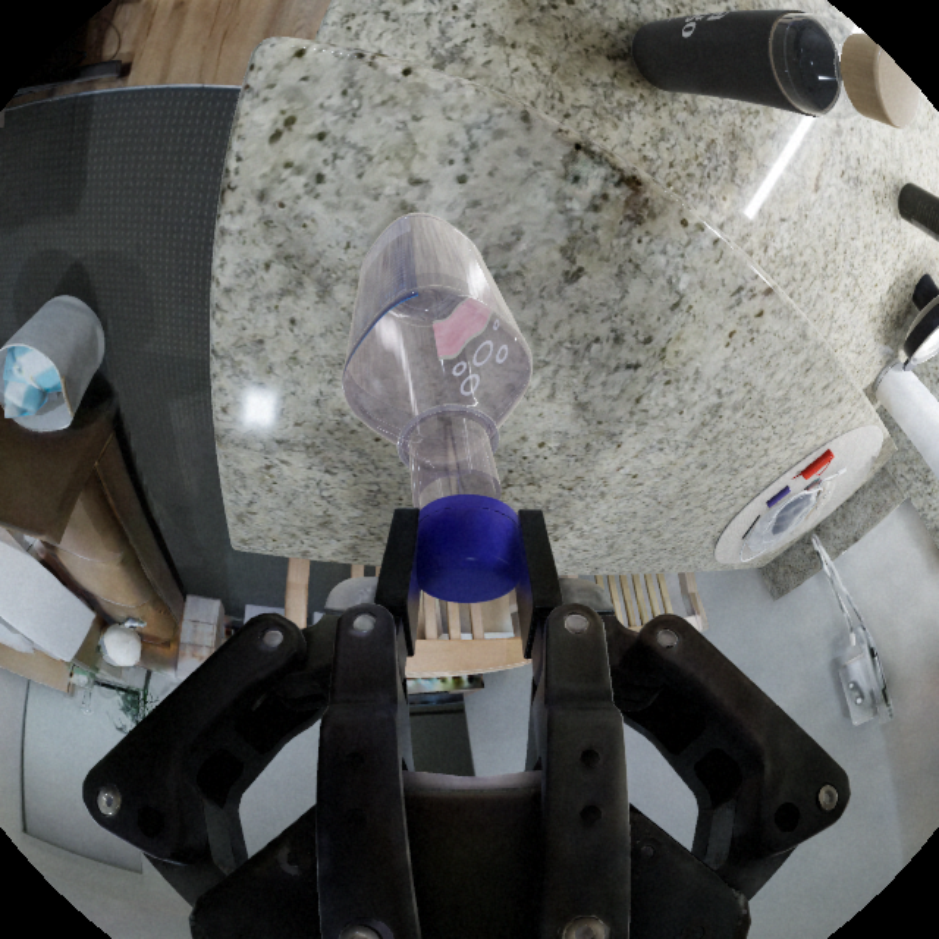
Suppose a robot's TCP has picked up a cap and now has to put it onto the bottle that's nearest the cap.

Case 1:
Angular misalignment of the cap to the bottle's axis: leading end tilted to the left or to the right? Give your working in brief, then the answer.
Leading end at x=467, y=524
10 mm back along its center line: x=467, y=554
If it were straight, that would be at x=472, y=554
The difference has a component of 5.4 px to the left
At about 3.62 px/mm, that's 5.4 / 3.62 = 1.5 mm
Its back end leans asin(1.5 / 10) = 9° that way, so its leading end points to the right
=> Right
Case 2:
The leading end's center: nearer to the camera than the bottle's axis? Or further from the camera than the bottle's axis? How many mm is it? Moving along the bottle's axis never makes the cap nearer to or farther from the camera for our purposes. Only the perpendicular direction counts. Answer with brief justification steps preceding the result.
Leading end at x=467, y=524, bottle at x=457, y=498
Gap along the axis ≈ 4.3 mm
Pushed straight on, it lands at x=465, y=512
Its miss has a component of 14.9 px further from the camera
Scale that way ≈ 1.98 px/mm
Offset = 14.9 / 1.98 = 7.5 mm
=> 7.5 mm further
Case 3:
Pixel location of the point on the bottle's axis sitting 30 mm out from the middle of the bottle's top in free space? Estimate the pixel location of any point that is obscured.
x=474, y=597
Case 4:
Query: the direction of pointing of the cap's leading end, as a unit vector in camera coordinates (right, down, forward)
[0.00, -0.76, 0.65]
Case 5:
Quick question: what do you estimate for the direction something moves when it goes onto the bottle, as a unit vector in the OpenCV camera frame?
[-0.15, -0.76, 0.64]
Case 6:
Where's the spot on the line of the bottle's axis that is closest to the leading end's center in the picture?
x=459, y=511
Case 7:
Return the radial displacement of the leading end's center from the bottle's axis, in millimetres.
7.7
